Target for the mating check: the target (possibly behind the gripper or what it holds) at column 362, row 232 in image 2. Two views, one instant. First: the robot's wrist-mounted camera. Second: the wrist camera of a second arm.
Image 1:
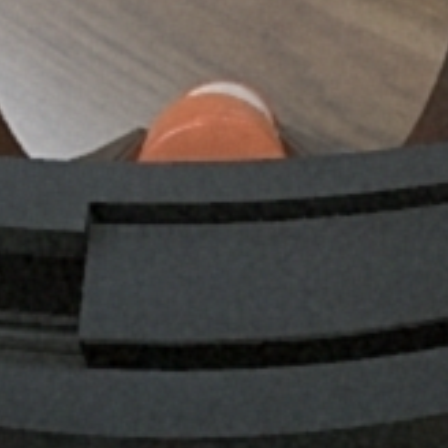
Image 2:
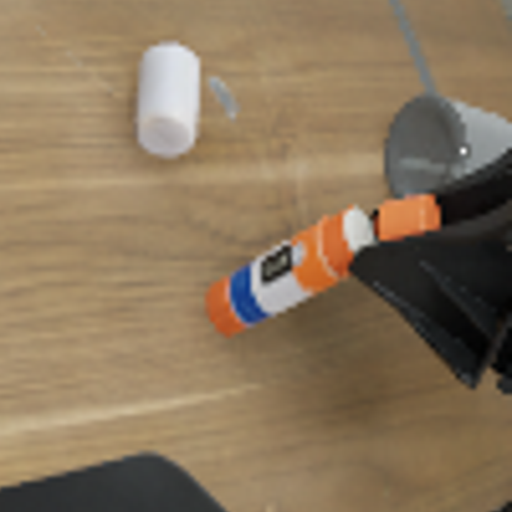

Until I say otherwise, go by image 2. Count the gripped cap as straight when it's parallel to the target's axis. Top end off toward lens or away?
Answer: away
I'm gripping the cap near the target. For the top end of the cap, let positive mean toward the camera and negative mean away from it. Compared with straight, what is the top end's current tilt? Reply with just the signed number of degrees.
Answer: -9
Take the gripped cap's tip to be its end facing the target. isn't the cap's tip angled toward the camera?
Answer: yes
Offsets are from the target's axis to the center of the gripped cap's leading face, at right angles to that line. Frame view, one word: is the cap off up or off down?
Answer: down
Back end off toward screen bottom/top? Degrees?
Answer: Toward screen bottom, 17°
